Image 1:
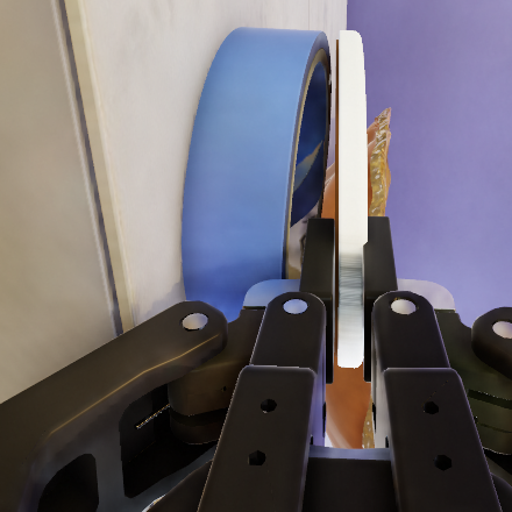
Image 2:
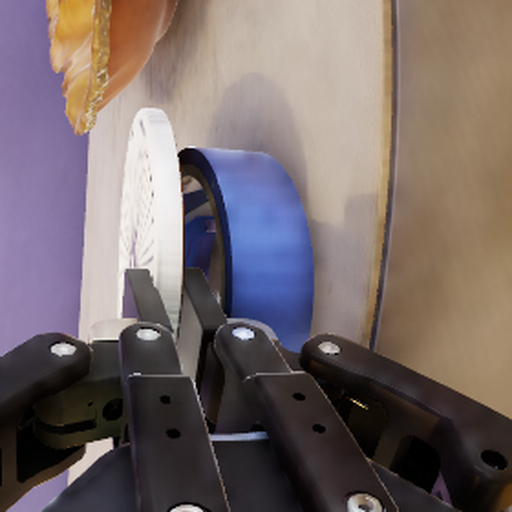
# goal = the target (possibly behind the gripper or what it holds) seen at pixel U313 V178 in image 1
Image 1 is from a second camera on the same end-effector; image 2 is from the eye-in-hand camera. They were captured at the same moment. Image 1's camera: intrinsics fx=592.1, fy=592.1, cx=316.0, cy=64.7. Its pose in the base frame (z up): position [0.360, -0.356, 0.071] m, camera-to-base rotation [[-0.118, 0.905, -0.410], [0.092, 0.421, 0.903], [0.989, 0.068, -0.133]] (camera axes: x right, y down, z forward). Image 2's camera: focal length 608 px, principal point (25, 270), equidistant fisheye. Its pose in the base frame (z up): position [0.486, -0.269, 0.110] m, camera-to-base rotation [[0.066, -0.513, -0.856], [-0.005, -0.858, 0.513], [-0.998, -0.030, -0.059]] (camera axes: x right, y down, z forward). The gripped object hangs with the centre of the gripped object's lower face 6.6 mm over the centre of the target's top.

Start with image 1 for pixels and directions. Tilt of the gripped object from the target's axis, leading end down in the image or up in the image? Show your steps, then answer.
Leading end at (335, 189)
10 mm back along its center line: (366, 189)
If it were straight, that would be at (366, 192)
The difference has a component of 2.6 px up in the image
At about 3.13 px/mm, that's 2.6 / 3.13 = 0.8 mm
Its back end leans asin(0.8 / 10) = 5° that way, so its leading end points down in the image
=> down

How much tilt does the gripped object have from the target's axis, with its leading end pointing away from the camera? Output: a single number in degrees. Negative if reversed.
-5

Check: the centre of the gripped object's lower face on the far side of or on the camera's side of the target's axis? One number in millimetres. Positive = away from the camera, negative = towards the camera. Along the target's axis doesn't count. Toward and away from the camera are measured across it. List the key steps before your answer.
Image 1: leading end at (335, 189), target at (313, 178)
Image 2: leading end at (155, 264), target at (176, 288)
Let g be the gap along the axis, d the offset away from image 1's camera, and s the offset downward in image 1
s ≈ 2.8 mm
In image 1 it looks 7.6 mm out along the axis: 0.99 g + 0.12 d = 7.6
In image 2 it looks -8.2 mm across the axis (down is positive): -0.73 d - 0.68 s = -8.2
Solving: g = 6.6 mm, d = 8.6 mm
=> 8.6
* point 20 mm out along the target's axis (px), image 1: (376, 184)
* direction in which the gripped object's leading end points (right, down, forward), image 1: [-1.00, 0.00, 0.03]
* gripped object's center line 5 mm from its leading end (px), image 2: (141, 263)
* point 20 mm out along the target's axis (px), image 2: (118, 287)
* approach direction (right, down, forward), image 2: [1.00, 0.03, 0.06]
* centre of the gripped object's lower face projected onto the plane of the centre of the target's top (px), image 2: (173, 264)
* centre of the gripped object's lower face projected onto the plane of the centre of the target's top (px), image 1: (315, 187)
